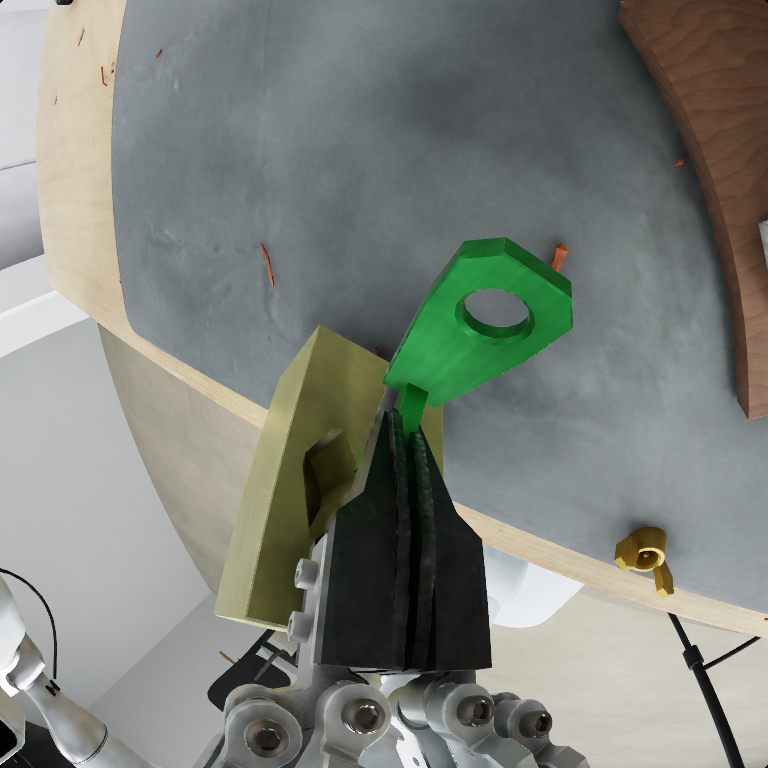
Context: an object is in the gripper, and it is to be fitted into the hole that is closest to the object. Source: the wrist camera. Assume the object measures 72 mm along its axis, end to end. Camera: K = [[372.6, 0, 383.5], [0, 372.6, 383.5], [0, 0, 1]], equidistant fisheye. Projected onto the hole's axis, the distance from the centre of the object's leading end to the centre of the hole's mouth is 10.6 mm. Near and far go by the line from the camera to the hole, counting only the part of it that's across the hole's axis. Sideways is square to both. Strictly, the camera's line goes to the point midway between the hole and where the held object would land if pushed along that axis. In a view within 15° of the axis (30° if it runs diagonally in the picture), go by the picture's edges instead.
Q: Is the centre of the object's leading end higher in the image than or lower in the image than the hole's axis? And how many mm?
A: higher, 5.1 mm
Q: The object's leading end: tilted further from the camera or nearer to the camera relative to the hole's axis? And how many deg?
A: further, 19 degrees
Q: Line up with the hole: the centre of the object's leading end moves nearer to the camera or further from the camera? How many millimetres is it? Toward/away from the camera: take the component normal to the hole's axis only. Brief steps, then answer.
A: Leading end at (381, 422), hole at (330, 480)
Gap along the axis ≈ 10.6 mm
Pushed straight in, it lands at (363, 436)
Its miss has a component of 52.4 px further from the camera
Scale that way ≈ 2.53 px/mm
Offset = 52.4 / 2.53 = 20.7 mm
=> nearer, 20.7 mm
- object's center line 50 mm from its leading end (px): (467, 346)
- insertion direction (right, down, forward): [-0.57, 0.51, 0.64]
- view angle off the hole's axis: 34 degrees
